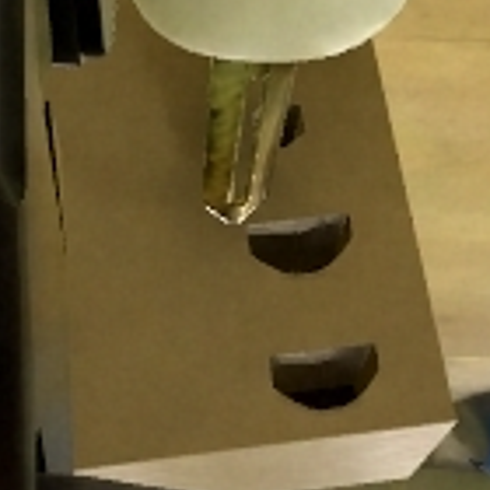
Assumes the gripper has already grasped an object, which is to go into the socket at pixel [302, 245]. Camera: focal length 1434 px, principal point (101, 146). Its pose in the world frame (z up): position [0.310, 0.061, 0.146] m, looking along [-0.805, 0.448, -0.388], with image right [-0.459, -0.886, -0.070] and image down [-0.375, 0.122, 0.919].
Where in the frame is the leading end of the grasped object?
(235, 221)
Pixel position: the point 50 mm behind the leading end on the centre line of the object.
(254, 72)
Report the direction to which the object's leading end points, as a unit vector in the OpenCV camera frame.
[0.04, 0.39, 0.92]
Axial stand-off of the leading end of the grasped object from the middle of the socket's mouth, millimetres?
1.4 mm
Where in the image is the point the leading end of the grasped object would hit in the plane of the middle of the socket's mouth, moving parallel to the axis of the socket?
(234, 224)
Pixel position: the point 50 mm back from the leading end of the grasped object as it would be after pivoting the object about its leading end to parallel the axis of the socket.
(254, 72)
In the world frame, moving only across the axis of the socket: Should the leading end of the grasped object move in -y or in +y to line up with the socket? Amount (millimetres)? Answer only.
-y, 9.0 mm
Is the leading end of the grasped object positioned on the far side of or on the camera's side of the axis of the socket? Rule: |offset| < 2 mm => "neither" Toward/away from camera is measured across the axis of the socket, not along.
neither
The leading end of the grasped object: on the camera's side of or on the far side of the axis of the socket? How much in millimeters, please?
Far side, 1.1 mm
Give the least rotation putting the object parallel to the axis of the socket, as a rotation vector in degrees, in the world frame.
[0, 0, 0]
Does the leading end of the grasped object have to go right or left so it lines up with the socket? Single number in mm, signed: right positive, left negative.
10.3
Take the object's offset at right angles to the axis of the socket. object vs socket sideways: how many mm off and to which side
10.3 mm, left
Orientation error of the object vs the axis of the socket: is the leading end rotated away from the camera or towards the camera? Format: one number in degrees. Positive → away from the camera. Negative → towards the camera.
0
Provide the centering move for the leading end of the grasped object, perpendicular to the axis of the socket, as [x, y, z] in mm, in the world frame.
[-4.2, -9.0, 2.8]
